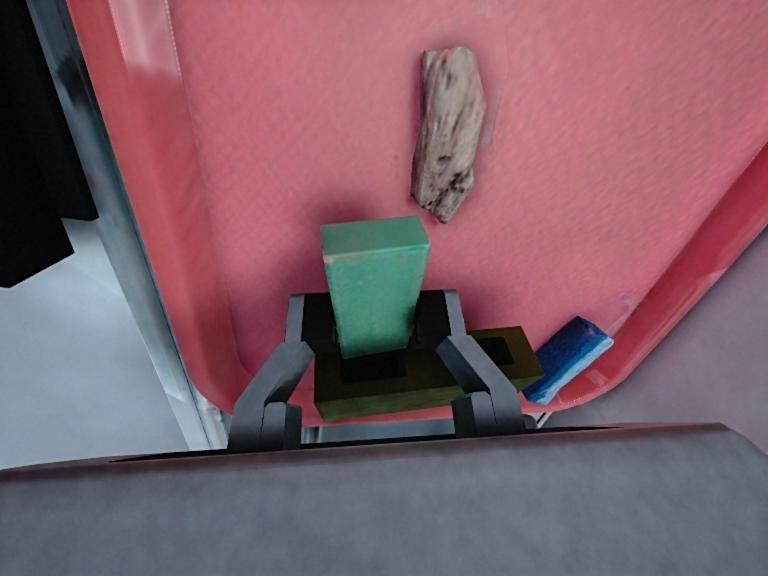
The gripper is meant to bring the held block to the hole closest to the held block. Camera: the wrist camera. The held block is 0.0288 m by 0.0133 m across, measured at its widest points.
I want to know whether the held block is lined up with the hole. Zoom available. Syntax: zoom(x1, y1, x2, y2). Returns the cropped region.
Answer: zoom(220, 150, 470, 400)
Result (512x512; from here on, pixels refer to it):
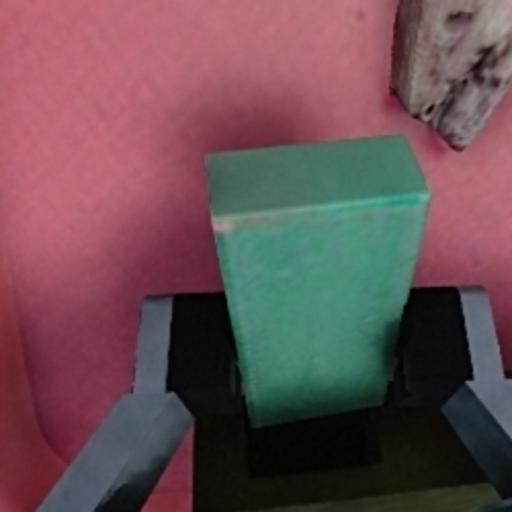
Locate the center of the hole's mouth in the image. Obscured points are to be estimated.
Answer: [311, 438]
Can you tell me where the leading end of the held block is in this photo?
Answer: [313, 390]
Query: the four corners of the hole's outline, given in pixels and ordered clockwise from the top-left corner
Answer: [241, 414], [372, 402], [383, 463], [244, 478]
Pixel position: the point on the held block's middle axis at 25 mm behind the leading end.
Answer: [314, 327]
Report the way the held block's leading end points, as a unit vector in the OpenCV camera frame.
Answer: [-0.04, 0.62, 0.78]
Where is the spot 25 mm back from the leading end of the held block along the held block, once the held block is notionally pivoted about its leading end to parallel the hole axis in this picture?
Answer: [317, 330]
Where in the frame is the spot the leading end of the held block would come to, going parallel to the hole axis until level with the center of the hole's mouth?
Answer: [312, 403]
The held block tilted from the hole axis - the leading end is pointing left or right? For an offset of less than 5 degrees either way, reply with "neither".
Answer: neither
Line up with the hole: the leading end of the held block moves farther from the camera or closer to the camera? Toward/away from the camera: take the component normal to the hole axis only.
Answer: Closer
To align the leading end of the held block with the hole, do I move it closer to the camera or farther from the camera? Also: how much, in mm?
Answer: 8.4 mm closer
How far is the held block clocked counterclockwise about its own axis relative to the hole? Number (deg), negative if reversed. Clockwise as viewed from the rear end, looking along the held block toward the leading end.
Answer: 4
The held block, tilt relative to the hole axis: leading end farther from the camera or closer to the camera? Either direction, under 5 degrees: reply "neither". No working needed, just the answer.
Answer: neither
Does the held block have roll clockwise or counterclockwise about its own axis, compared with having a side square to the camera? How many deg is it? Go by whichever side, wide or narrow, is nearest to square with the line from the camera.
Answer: 11 degrees counterclockwise
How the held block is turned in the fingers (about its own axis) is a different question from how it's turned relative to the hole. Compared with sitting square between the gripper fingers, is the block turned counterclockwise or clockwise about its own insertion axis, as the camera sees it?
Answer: Counterclockwise
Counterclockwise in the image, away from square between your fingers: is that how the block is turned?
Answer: Yes
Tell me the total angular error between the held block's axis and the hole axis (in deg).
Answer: 2
